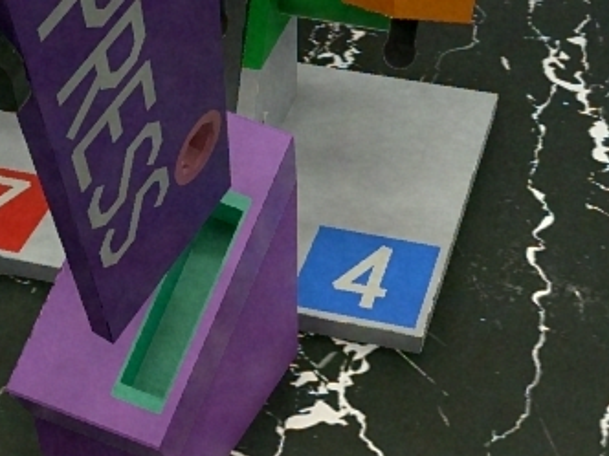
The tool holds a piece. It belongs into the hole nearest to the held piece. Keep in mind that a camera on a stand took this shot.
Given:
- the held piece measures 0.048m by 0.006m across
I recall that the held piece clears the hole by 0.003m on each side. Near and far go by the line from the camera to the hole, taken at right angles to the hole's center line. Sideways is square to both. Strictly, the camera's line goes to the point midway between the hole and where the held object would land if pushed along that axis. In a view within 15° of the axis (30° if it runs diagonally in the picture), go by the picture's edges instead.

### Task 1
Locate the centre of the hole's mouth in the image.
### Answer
[182, 295]
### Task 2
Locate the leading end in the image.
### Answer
[163, 256]
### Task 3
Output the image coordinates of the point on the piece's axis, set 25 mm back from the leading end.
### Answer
[152, 200]
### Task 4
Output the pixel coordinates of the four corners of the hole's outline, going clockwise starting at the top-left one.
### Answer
[201, 195], [244, 210], [163, 399], [119, 382]
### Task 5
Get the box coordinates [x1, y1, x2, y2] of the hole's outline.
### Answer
[119, 195, 244, 399]
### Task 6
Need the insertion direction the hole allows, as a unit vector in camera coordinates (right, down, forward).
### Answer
[0.00, 0.19, 0.98]
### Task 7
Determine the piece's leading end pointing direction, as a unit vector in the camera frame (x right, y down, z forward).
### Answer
[-0.05, 0.33, 0.94]
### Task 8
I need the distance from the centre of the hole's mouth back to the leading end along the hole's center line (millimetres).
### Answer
33.6
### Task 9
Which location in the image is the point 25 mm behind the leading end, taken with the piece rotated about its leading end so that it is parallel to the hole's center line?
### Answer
[146, 215]
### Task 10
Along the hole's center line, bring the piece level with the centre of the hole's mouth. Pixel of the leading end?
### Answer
[181, 302]
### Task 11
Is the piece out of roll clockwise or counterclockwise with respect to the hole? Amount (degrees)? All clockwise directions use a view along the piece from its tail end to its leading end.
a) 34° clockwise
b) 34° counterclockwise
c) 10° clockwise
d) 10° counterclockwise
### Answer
c
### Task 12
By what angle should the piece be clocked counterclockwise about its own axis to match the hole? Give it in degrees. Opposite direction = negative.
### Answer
10
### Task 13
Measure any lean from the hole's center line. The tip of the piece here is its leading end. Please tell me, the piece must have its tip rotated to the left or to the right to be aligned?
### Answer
To the right.
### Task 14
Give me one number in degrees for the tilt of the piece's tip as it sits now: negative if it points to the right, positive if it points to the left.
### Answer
+5°
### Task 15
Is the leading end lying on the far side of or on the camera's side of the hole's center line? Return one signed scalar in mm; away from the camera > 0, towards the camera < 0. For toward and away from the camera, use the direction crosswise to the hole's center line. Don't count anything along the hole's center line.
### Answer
-1.6
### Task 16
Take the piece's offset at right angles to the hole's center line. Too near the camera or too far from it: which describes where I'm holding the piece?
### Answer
Too near the camera.
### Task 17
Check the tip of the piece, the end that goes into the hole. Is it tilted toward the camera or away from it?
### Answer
Toward the camera
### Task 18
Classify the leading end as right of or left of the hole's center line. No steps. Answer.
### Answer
Left
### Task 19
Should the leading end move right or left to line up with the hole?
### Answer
Right
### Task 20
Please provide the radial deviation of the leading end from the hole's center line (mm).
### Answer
1.8
